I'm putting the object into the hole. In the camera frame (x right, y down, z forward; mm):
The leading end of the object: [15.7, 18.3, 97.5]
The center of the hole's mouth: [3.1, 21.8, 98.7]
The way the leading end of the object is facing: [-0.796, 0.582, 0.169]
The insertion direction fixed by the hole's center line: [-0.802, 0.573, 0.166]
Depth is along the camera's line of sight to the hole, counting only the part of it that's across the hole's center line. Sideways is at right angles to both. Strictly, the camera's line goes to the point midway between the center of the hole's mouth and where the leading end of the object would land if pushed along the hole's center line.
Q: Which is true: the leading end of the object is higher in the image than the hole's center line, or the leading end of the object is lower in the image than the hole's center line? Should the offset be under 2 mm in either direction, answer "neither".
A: lower
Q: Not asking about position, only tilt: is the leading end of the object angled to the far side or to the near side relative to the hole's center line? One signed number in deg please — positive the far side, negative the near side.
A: 0
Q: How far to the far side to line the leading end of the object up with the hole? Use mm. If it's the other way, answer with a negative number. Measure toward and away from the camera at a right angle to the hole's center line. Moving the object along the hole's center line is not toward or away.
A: -1.8
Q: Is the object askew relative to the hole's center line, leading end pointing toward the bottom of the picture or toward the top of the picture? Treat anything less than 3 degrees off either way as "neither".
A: neither
